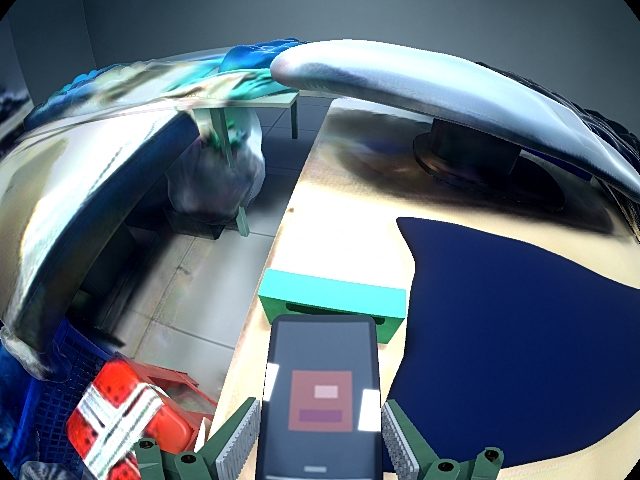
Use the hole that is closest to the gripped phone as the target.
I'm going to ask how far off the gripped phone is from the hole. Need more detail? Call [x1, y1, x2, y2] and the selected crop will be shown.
[130, 150, 460, 480]
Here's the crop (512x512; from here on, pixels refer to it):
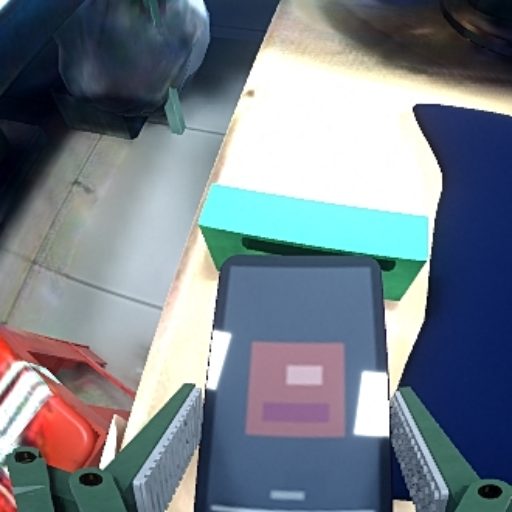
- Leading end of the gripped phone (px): (300, 257)
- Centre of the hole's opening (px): (317, 255)
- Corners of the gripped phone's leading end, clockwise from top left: (229, 251), (372, 252), (370, 260), (232, 259)
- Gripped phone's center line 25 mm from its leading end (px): (299, 306)
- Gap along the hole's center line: 9.1 mm
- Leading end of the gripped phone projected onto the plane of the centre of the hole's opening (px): (304, 240)
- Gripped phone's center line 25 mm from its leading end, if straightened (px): (290, 306)
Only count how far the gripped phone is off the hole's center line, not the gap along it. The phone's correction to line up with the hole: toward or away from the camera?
Away
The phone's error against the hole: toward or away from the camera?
Toward
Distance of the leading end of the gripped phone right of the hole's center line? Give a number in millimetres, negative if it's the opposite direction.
-8.2
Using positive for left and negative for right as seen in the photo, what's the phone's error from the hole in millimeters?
+8.2 mm
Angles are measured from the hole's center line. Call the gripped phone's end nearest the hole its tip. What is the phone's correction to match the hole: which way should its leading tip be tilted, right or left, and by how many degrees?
Right, 9 degrees
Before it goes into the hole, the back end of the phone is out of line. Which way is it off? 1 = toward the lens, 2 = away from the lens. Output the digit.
1
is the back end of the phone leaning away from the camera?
no
